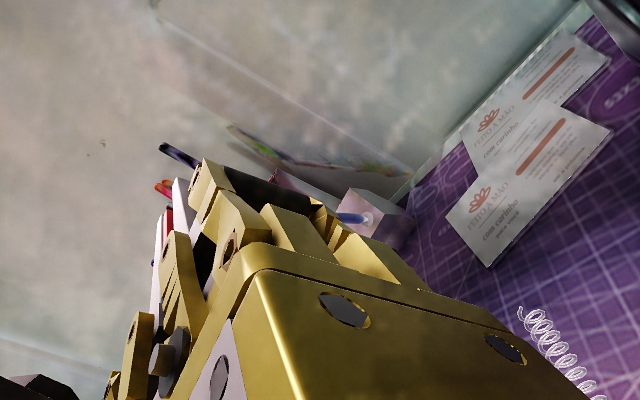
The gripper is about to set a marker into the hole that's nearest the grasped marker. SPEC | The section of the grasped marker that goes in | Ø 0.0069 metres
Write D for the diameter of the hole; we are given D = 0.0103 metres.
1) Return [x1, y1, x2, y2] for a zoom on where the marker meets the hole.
[310, 160, 410, 260]
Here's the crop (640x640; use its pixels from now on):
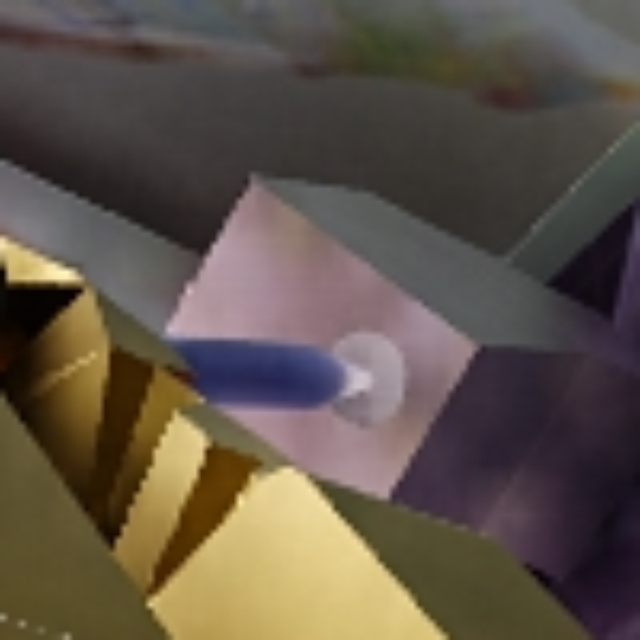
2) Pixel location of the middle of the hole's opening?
(364, 378)
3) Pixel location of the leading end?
(367, 380)
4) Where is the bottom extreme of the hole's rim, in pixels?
(362, 426)
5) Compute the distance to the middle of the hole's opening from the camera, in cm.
30.3 cm
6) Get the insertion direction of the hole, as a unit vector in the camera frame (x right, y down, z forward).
[0.59, 0.05, 0.81]
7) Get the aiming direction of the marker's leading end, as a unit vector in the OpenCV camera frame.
[0.53, 0.06, 0.85]
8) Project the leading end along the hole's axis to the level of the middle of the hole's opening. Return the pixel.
(376, 380)
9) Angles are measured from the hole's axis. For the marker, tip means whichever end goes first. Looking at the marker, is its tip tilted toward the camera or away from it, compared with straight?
away
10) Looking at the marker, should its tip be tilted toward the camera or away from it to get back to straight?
toward
